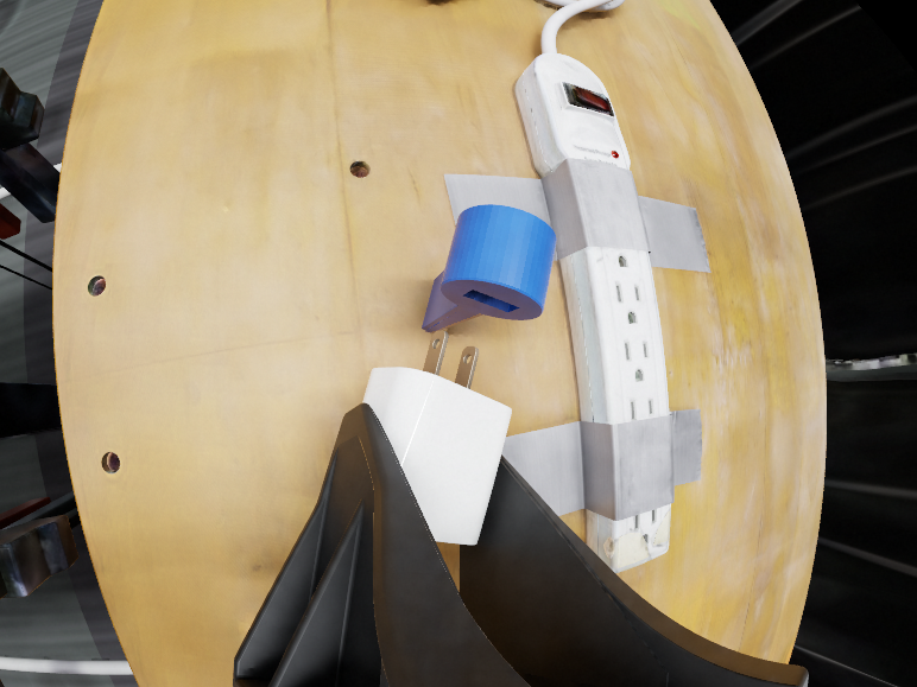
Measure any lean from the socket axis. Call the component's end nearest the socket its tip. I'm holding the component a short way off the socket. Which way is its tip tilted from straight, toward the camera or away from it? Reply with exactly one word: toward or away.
away
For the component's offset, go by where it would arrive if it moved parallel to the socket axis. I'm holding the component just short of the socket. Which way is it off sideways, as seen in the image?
Left.
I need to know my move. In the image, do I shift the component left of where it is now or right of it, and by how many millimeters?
Right of it, 7.2 mm
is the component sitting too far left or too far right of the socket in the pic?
too far left
